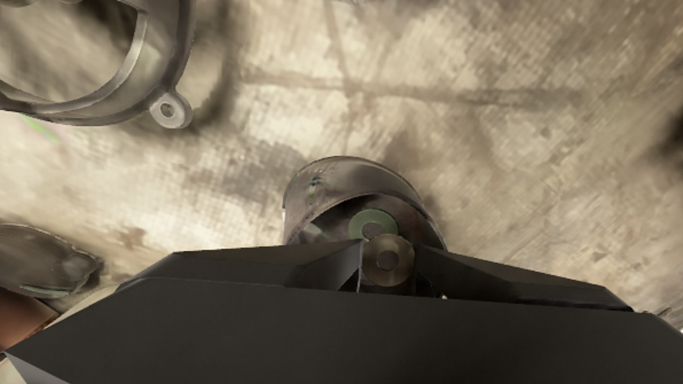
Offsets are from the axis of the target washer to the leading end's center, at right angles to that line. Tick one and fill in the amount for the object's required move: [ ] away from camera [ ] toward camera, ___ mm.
Away from camera, 3 mm
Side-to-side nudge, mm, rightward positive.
-7 mm
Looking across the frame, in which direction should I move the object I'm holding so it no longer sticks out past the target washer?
To the left.
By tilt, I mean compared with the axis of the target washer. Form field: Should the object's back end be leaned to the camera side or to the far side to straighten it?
The back end should be leaned 20° to the far side.
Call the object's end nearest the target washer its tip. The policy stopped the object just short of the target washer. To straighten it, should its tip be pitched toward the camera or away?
Its tip should be pitched toward the camera.
